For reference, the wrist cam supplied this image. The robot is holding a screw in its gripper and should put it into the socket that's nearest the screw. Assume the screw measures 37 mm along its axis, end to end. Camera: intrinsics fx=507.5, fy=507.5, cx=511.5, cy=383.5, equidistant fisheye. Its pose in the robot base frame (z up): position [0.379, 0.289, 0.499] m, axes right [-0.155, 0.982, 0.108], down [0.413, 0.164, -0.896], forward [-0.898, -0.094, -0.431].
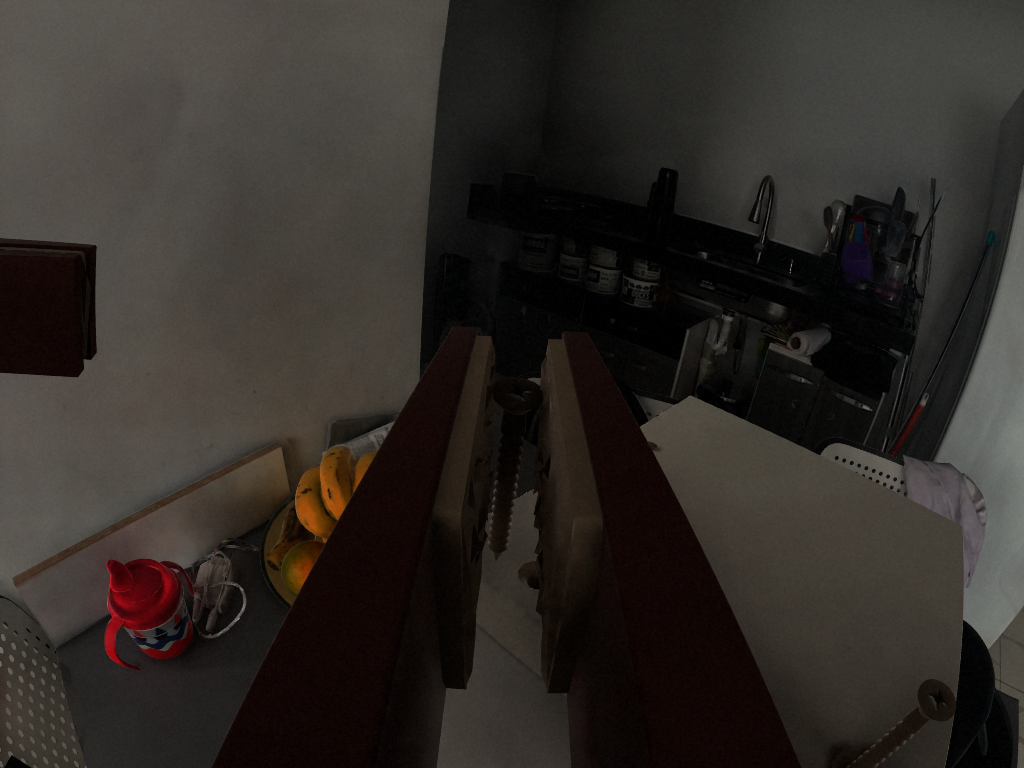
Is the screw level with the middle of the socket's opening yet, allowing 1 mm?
no
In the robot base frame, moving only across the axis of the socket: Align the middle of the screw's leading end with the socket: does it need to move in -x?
yes
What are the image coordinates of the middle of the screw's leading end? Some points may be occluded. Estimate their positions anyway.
[495, 561]
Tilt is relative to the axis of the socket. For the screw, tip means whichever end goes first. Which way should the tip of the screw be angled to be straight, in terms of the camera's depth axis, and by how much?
Toward the camera, 7°
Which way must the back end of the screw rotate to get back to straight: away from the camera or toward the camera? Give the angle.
Away from the camera, 7°
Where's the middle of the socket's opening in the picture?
[538, 575]
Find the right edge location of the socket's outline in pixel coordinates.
[555, 577]
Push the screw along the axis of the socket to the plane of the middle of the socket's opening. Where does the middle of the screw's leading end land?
[493, 579]
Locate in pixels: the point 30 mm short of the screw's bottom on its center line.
[513, 430]
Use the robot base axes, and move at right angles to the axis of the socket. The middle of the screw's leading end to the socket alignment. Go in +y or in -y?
+y
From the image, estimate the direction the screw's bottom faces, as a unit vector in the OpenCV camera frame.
[-0.10, 0.84, 0.53]
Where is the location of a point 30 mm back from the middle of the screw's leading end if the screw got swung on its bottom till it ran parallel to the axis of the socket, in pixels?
[514, 417]
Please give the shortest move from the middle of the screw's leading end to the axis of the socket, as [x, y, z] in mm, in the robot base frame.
[-3.3, 8.0, 0.0]
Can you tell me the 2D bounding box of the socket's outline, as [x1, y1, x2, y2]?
[521, 563, 555, 587]
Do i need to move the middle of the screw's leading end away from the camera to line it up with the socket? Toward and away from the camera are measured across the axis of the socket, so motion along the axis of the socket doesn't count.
yes
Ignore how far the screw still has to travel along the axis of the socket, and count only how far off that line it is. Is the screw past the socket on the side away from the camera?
No
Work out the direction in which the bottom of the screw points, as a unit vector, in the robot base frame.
[-0.12, -0.01, -0.99]
